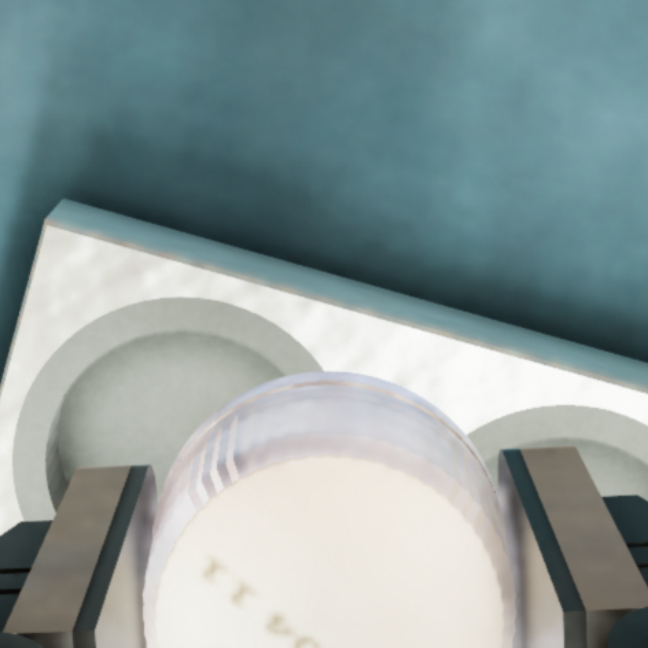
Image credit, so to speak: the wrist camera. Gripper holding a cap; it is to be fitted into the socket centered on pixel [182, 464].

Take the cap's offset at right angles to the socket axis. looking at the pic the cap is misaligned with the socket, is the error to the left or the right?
to the right
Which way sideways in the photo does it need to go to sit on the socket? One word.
left
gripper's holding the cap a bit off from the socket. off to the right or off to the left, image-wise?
to the right
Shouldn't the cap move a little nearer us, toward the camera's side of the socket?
No
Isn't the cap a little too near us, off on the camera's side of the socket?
Yes
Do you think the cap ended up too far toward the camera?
Yes
